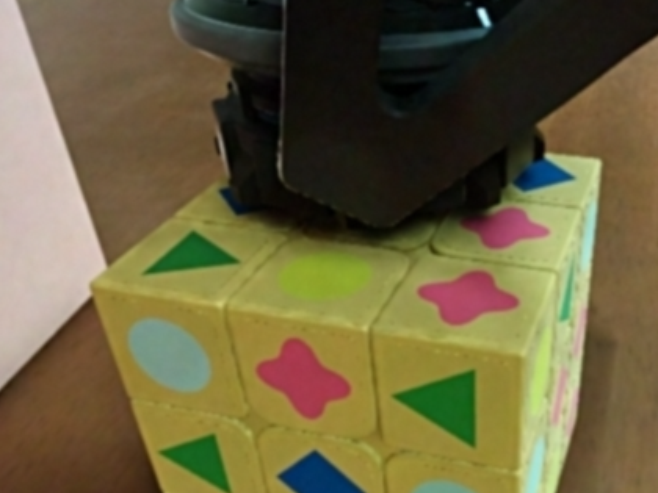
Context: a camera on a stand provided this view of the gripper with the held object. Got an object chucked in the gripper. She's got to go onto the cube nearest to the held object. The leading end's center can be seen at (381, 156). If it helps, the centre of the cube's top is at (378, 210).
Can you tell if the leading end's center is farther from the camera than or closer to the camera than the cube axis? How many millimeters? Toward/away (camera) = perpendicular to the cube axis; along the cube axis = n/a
farther, 14.5 mm

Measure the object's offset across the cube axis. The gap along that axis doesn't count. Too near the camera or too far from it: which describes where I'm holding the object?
Too far from it.

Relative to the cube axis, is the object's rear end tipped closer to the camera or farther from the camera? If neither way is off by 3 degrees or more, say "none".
none

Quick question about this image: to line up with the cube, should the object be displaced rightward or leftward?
It should be displaced leftward.

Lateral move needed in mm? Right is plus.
-1.1 mm

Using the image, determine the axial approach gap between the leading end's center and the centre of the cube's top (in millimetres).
2.0 mm

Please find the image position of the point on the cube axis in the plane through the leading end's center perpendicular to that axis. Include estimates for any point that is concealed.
(377, 197)

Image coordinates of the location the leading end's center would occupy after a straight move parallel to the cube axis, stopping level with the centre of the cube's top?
(382, 169)
